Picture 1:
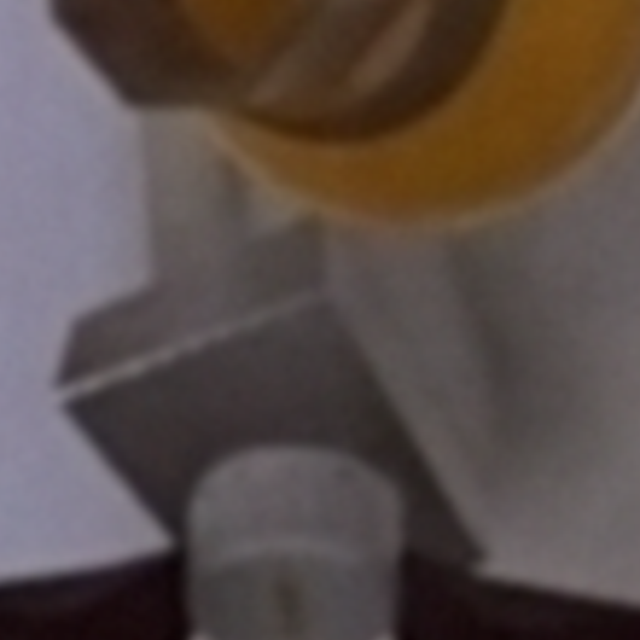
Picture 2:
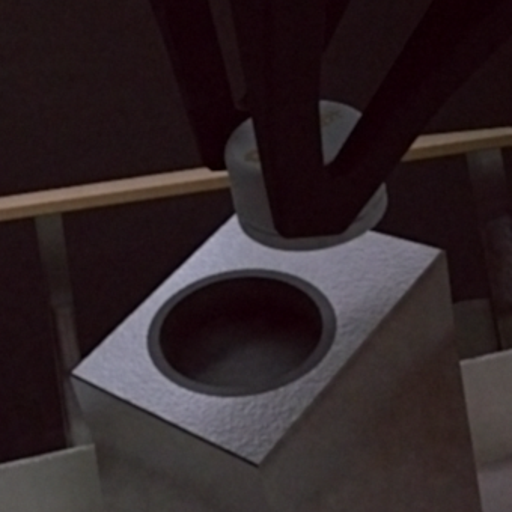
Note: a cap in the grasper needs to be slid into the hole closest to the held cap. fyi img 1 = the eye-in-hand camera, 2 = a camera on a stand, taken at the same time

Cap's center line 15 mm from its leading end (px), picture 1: [292, 592]
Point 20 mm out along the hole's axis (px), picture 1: [302, 597]
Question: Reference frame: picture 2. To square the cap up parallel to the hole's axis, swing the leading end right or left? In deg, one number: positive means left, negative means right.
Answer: 1
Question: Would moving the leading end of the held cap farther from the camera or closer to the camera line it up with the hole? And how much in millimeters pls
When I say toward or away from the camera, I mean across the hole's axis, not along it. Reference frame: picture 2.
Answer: Closer, 10 mm
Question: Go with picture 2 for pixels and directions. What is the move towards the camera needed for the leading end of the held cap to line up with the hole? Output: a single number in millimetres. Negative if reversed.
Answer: 10
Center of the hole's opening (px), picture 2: [238, 328]
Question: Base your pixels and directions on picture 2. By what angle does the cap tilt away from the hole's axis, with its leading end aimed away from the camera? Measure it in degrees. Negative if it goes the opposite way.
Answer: -1
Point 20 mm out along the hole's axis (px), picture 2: [221, 261]
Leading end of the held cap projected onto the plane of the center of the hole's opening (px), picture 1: [295, 420]
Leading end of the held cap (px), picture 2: [310, 208]
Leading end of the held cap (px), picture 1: [295, 517]
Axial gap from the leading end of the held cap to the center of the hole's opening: 22 mm
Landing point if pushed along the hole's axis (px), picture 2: [325, 285]
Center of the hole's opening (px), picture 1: [301, 512]
